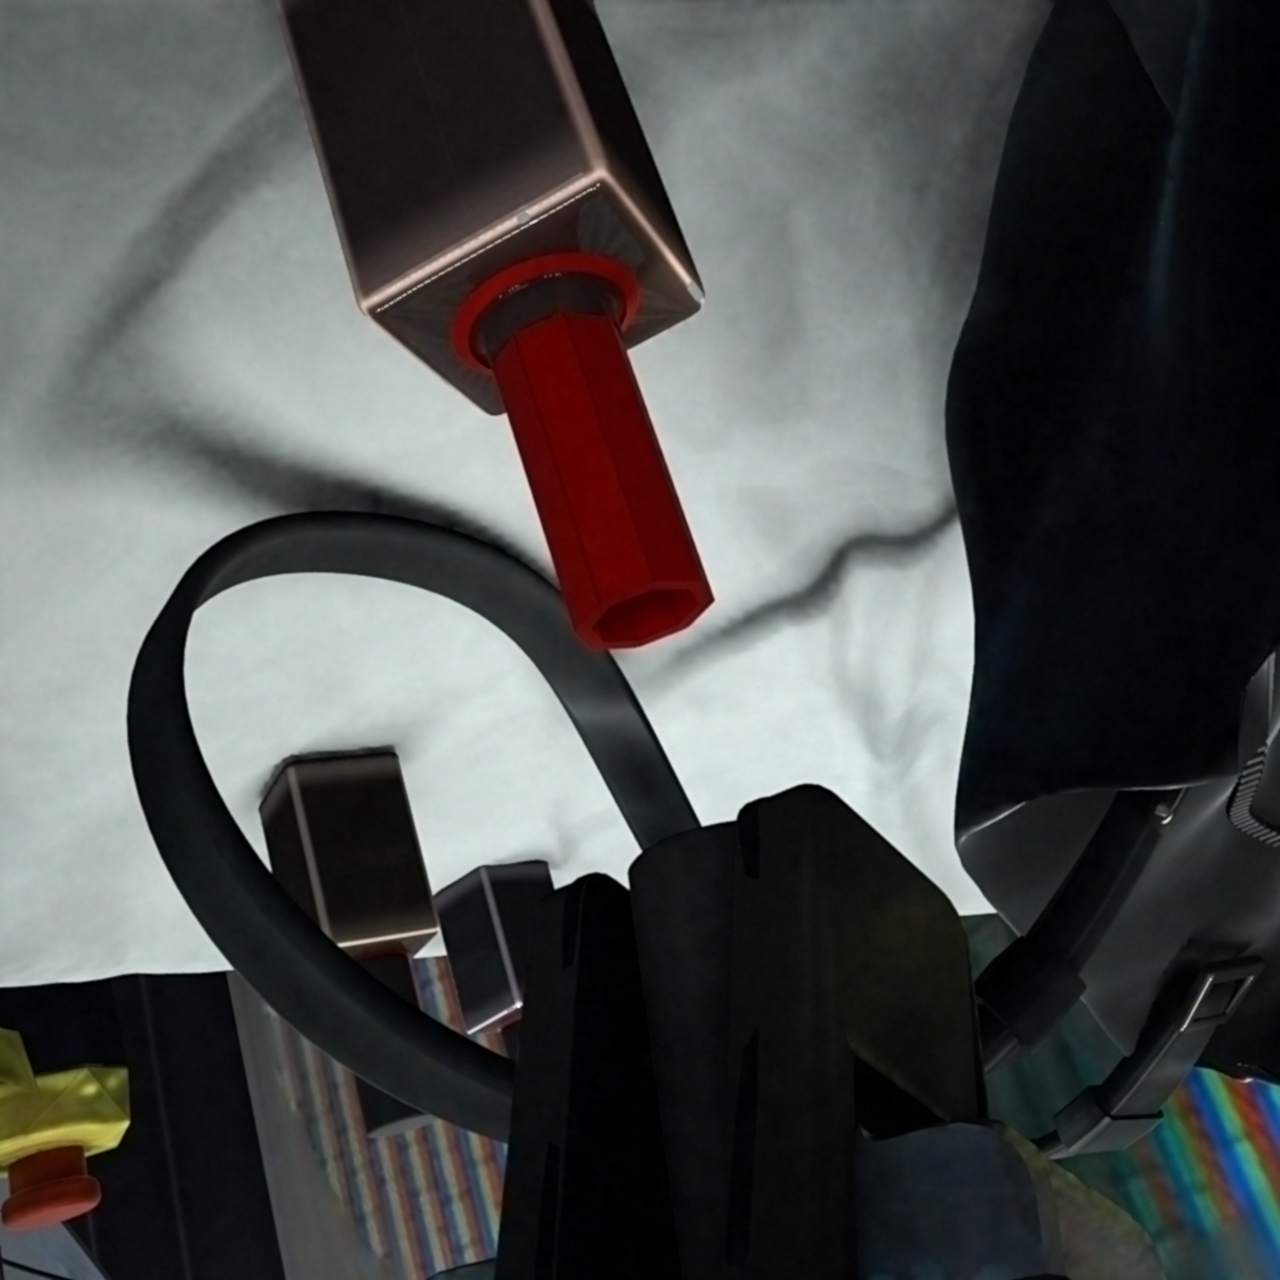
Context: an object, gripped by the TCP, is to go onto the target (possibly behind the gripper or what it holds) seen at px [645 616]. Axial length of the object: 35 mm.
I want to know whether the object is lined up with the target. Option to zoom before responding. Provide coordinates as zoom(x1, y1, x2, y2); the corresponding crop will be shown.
zoom(380, 430, 970, 1020)
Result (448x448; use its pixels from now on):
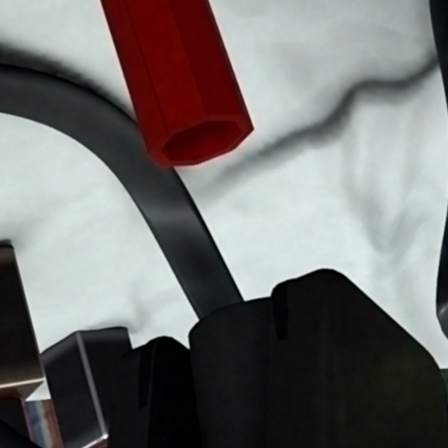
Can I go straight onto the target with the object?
No. Swing the object's tail end 8.5° right and 5.2° to the far side, pivoting on its leading end. Then push it straight on.
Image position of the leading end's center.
(266, 324)
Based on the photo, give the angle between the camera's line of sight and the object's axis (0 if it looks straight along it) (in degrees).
70.7°
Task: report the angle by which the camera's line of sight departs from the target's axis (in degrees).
66.3°
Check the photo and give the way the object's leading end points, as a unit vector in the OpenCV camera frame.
[-0.13, -0.87, 0.47]
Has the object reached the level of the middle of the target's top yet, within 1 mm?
no
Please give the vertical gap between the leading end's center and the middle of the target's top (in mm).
22.7 mm
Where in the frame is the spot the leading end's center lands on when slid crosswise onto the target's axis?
(263, 326)
